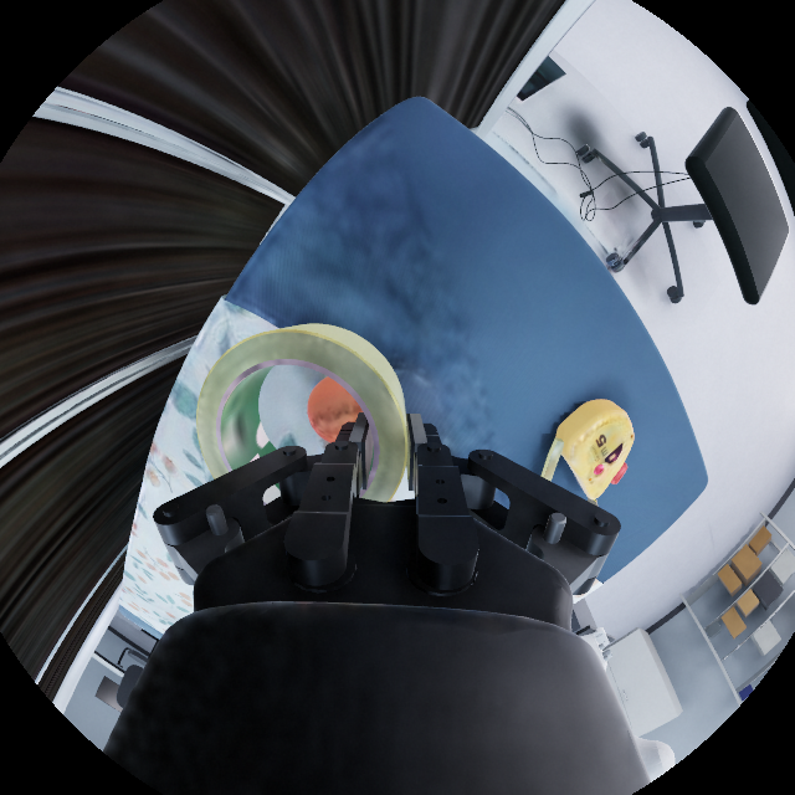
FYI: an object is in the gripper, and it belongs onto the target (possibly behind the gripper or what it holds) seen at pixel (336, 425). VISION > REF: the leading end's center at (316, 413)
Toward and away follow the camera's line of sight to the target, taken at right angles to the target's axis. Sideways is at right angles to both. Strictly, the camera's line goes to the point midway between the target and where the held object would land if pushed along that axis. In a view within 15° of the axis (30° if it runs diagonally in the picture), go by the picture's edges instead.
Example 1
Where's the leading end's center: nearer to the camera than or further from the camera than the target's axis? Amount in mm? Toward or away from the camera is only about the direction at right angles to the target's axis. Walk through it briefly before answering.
Leading end at (316, 413), target at (336, 425)
Gap along the axis ≈ 8.0 mm
Pushed straight on, it lands at (319, 407)
Its miss has a component of 8.6 px nearer to the camera
Scale that way ≈ 1.43 px/mm
Offset = 8.6 / 1.43 = 6.0 mm
=> 6.0 mm nearer

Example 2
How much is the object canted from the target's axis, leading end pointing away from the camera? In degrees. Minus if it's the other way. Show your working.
If it were straight, the object would be seen about 29° from end-on
It's seen about 24° from end-on
Its tail end leans 29 - 24 = 5° nearer to the camera, so its leading end points further from the camera
=> 5
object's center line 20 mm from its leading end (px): (307, 425)
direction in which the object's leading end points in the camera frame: [0.00, -0.27, 0.96]
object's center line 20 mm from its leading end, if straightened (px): (307, 429)
